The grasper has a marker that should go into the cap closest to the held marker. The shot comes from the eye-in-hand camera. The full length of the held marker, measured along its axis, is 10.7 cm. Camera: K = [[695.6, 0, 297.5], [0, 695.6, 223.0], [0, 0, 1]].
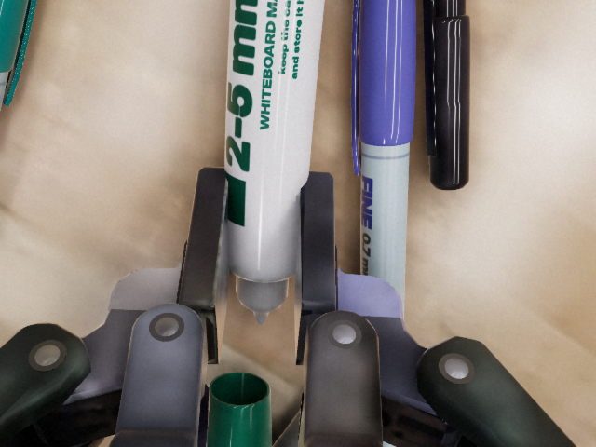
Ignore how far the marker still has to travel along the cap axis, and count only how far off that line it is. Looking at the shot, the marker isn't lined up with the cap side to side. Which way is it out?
Right
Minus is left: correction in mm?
-4 mm
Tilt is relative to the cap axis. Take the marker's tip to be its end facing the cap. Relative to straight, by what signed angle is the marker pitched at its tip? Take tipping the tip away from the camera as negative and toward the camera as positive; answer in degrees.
-5°
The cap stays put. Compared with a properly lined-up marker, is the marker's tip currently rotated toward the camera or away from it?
The tip is rotated 5° away from the camera.
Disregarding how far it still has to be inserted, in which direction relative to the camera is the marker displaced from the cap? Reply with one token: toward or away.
toward
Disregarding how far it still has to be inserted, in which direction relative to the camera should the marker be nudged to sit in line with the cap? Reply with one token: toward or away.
away
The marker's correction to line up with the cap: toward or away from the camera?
Away
